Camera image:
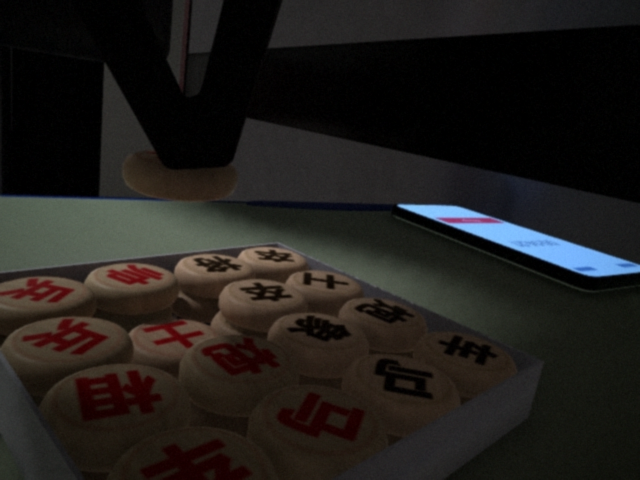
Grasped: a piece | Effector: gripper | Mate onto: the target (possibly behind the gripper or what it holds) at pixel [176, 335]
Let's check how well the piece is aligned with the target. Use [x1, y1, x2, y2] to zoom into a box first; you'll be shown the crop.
[30, 160, 340, 470]
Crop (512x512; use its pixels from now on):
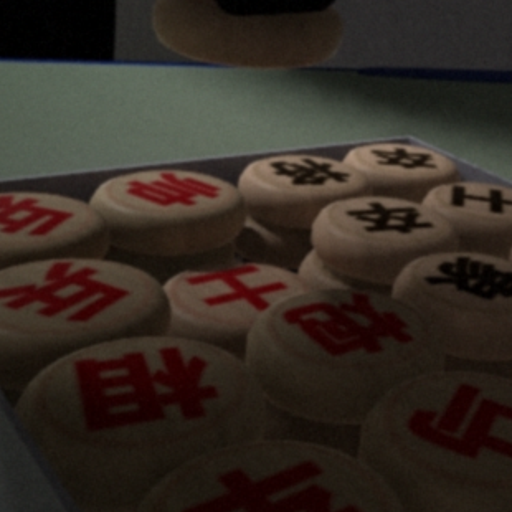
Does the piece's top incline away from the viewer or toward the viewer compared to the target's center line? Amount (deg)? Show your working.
If it were straight, the piece would be seen about 79° from end-on
It's seen about 78° from end-on
Its top leans 79 - 78 = 1° toward the viewer, so its leading end points away from the viewer
Answer: toward, 1 deg
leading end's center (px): [248, 51]
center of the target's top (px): [241, 289]
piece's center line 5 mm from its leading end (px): [250, 17]
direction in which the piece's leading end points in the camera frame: [-0.14, 0.95, 0.27]
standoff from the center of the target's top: 39.6 mm
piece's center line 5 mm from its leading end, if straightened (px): [251, 17]
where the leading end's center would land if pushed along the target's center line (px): [229, 296]
